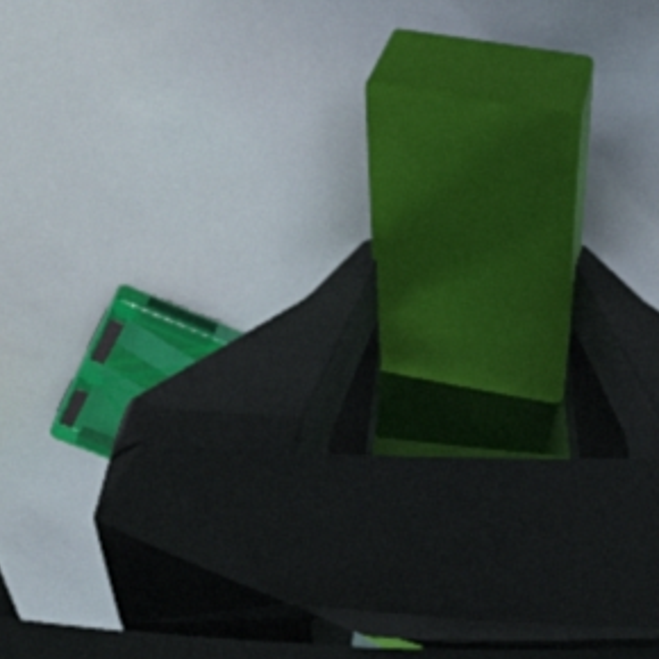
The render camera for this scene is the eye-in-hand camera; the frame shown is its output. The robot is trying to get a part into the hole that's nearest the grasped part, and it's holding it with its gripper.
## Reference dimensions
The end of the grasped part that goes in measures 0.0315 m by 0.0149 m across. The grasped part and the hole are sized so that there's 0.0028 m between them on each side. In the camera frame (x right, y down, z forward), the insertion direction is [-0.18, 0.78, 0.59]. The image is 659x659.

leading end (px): (477, 356)
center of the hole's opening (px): (475, 405)
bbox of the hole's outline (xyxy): [374, 353, 575, 457]
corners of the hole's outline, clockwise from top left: (380, 353), (569, 374), (575, 457), (374, 437)
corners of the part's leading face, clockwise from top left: (398, 309), (574, 340), (561, 406), (376, 371)
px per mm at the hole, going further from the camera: 4.0
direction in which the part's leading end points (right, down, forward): [-0.07, 0.79, 0.61]
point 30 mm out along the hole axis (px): (503, 294)

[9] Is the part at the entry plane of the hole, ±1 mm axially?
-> no
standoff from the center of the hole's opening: 24.1 mm
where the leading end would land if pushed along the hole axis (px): (456, 442)

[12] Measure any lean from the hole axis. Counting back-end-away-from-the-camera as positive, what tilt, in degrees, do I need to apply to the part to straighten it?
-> 2 degrees

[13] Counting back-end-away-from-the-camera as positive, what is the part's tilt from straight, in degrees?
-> -2 degrees

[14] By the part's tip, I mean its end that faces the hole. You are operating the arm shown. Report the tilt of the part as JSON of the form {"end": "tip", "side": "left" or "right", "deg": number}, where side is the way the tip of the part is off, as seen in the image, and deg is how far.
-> {"end": "tip", "side": "right", "deg": 6}

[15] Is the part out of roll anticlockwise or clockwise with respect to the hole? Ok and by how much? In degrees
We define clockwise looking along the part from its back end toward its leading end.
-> 11° clockwise

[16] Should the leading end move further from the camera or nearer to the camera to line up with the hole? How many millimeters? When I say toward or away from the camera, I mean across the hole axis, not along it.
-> 10.0 mm further

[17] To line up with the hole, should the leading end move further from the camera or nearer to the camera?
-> further

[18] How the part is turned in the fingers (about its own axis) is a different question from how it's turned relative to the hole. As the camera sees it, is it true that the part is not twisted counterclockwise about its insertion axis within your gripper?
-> Yes

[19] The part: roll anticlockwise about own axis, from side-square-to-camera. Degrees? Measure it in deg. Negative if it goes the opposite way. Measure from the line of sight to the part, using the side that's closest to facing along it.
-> -8
